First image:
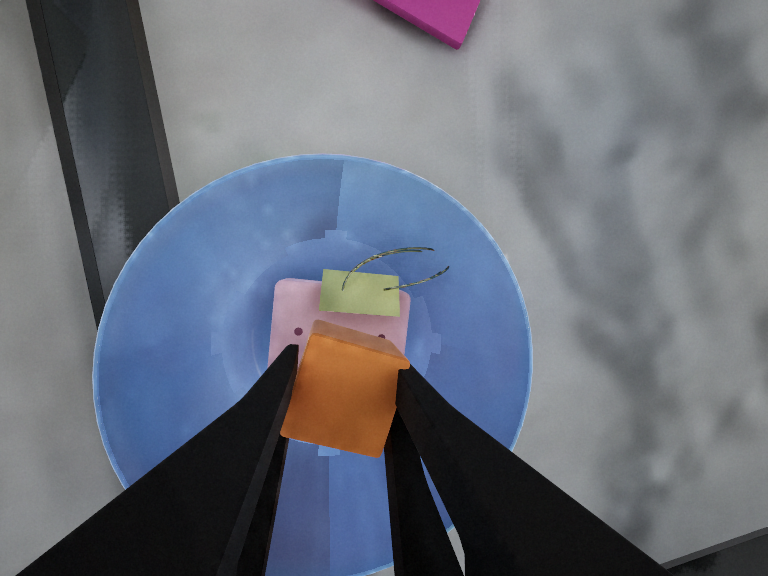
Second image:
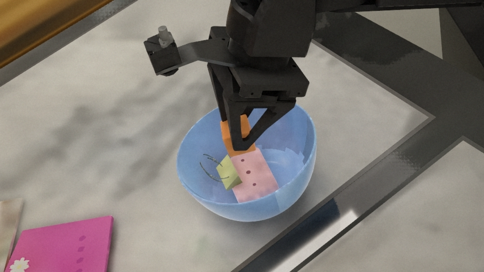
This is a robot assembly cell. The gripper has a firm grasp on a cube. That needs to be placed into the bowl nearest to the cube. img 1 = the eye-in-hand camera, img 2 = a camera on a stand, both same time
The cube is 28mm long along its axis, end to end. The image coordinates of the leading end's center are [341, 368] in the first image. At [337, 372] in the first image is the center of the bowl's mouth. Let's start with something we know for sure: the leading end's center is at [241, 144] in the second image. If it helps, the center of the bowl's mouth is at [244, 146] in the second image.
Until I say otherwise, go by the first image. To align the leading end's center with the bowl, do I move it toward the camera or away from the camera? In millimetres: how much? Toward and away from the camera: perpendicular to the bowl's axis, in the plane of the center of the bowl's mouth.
away, 1.8 mm
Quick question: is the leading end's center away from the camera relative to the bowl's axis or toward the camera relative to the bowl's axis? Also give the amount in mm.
toward, 1.8 mm
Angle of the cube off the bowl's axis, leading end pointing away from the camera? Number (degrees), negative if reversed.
-1
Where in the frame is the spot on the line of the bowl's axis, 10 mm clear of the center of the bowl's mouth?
[338, 381]
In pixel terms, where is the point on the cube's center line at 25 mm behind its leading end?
[346, 395]
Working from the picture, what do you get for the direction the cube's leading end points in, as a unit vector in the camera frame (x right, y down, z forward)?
[-0.17, -0.05, 0.98]
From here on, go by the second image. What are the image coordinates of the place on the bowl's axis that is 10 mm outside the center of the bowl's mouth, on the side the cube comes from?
[241, 139]
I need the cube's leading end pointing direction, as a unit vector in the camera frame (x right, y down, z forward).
[0.25, 0.67, 0.69]
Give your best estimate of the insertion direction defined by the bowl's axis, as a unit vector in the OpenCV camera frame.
[0.27, 0.67, 0.69]
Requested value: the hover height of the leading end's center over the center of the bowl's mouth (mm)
2.1 mm
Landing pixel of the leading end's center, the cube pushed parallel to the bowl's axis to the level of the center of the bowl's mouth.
[242, 146]
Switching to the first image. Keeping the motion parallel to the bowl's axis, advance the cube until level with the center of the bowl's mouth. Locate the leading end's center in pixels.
[341, 366]
